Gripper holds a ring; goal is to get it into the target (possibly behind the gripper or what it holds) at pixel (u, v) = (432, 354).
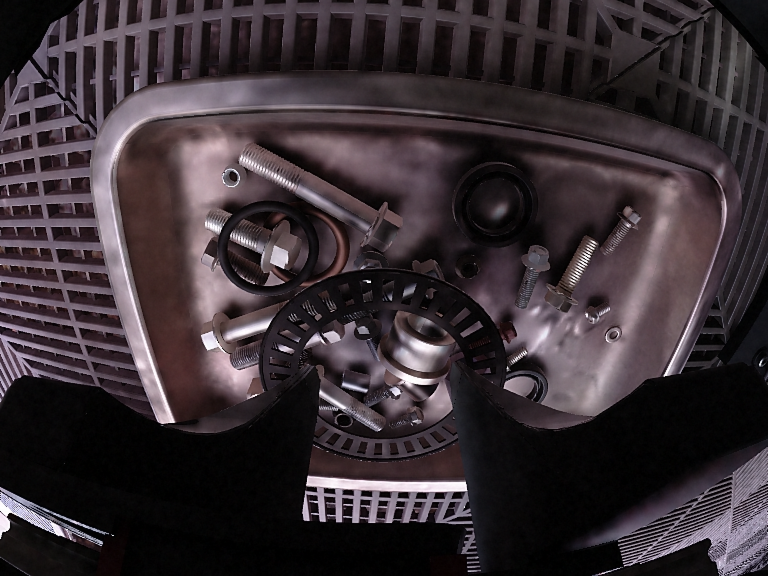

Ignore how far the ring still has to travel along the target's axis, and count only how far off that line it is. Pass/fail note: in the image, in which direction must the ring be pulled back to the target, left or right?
Right

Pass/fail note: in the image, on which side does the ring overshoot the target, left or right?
Left

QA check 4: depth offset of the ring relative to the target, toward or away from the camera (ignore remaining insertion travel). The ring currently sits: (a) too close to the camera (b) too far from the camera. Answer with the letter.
b

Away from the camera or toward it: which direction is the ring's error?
Away from the camera.
